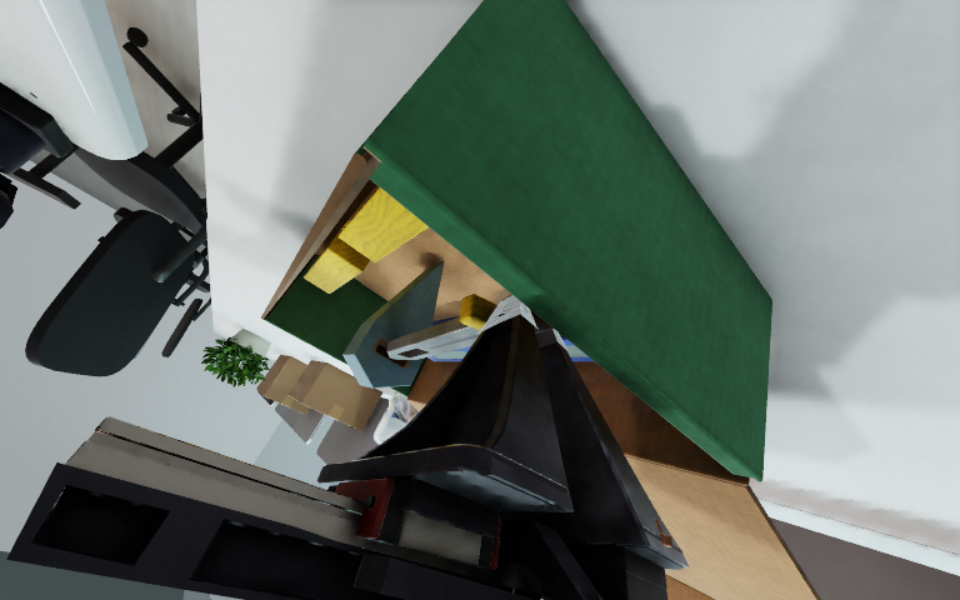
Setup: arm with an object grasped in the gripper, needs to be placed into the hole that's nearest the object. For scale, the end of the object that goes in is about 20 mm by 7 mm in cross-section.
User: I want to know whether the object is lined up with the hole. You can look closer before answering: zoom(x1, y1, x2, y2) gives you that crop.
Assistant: zoom(350, 300, 480, 430)
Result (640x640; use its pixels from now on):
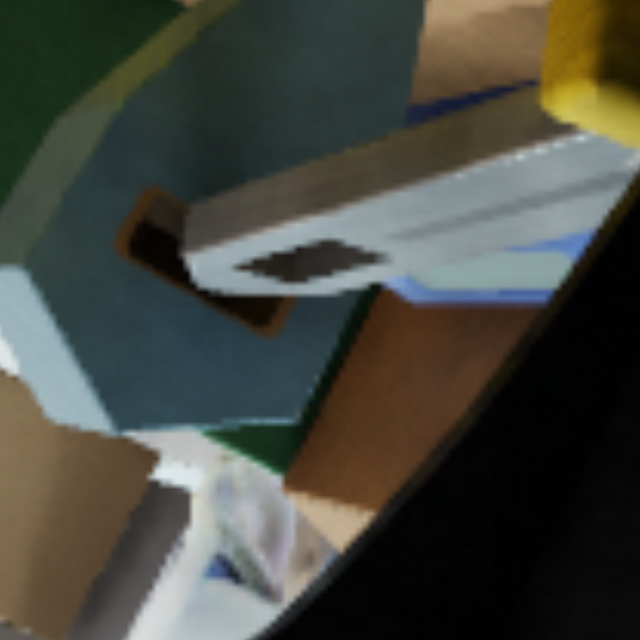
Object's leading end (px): (213, 262)
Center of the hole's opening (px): (211, 263)
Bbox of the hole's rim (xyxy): [122, 192, 295, 332]
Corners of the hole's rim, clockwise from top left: (156, 192), (295, 274), (265, 332), (122, 250)
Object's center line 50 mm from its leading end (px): (454, 192)
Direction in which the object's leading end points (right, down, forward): [-0.67, 0.25, 0.69]
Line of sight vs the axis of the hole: 20 degrees
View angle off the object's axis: 30 degrees
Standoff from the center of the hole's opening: 0.18 cm
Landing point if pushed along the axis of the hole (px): (207, 263)
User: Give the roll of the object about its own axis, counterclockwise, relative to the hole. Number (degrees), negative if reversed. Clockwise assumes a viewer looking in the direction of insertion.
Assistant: 15
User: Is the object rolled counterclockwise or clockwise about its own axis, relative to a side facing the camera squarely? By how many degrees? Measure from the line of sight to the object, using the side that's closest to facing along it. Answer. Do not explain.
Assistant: Clockwise, 29 degrees
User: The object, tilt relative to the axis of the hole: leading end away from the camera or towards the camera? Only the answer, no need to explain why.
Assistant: Towards
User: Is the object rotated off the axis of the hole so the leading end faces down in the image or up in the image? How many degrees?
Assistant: Down, 7 degrees
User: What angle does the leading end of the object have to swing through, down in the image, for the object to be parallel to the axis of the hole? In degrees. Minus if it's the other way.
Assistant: -7
